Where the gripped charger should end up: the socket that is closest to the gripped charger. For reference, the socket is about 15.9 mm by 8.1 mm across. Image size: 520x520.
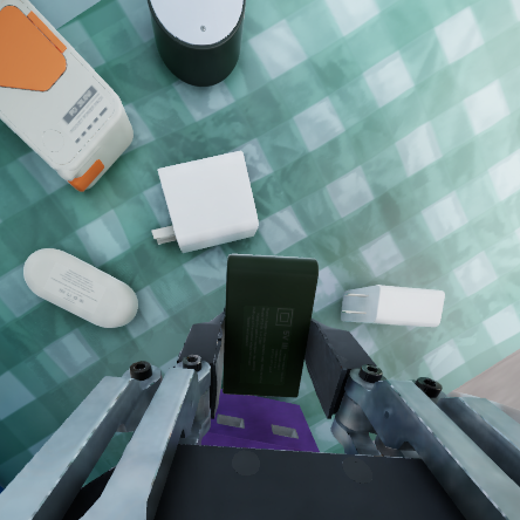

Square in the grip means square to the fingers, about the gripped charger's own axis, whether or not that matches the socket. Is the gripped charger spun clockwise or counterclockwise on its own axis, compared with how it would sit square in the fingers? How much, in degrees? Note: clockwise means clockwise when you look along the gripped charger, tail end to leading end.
Counterclockwise, 1°
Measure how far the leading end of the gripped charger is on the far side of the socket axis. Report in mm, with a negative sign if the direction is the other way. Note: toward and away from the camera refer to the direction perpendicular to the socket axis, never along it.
2.0
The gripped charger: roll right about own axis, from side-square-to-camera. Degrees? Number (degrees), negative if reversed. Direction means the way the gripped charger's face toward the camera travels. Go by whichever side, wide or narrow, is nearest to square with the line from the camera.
6
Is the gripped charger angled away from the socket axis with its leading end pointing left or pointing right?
Right
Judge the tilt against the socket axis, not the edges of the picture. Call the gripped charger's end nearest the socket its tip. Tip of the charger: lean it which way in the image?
Left
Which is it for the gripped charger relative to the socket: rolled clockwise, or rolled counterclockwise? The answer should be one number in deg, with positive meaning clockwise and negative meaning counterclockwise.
3
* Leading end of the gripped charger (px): (254, 393)
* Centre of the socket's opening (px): (230, 421)
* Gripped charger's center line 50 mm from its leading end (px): (261, 314)
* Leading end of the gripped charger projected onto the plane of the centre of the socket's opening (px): (243, 423)
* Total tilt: 12°
